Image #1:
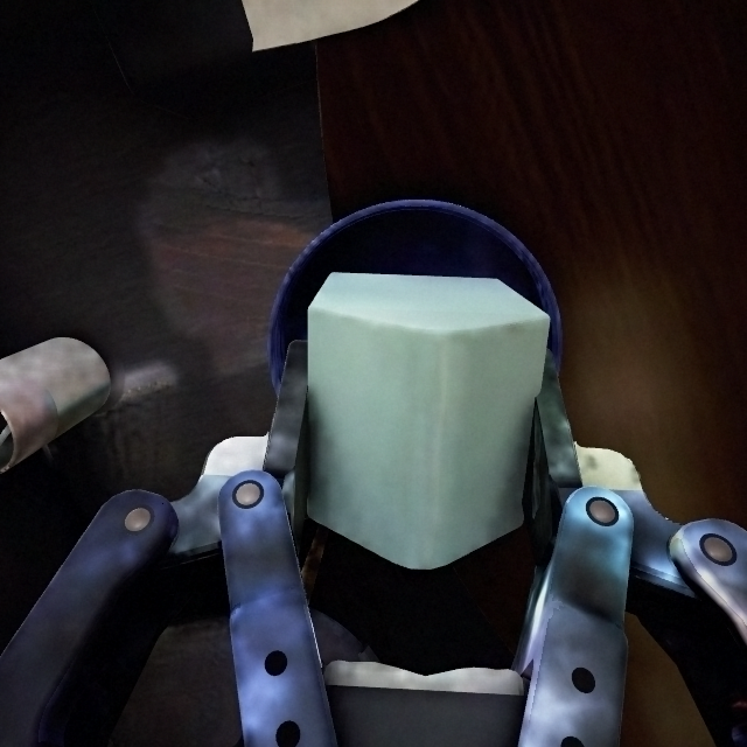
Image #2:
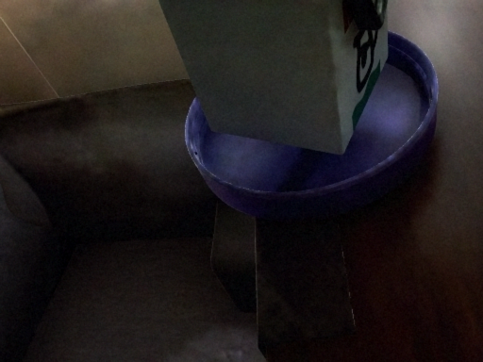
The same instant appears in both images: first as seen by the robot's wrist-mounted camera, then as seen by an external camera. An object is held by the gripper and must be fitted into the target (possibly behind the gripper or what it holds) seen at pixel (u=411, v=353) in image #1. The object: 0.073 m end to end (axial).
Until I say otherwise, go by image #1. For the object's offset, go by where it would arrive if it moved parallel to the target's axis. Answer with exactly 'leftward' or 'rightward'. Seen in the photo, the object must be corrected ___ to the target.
rightward

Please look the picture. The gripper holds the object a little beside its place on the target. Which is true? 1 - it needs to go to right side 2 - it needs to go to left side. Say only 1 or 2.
1

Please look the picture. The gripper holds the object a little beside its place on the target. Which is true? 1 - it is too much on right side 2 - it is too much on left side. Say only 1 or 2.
2

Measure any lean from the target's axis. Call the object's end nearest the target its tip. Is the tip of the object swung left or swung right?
It's swung left.
